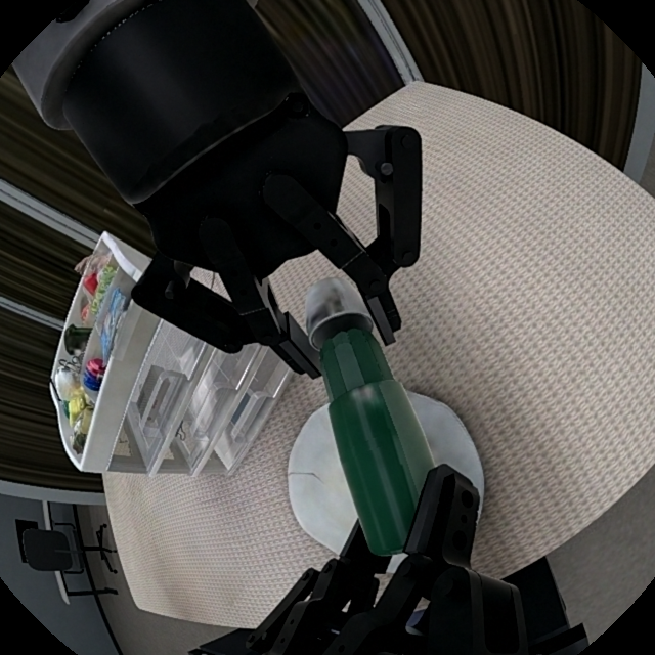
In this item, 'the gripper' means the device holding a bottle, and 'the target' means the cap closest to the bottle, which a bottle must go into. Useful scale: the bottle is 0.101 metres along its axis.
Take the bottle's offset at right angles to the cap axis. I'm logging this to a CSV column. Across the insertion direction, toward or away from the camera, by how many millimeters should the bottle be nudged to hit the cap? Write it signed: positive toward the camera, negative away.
-8

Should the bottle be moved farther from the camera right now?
Yes
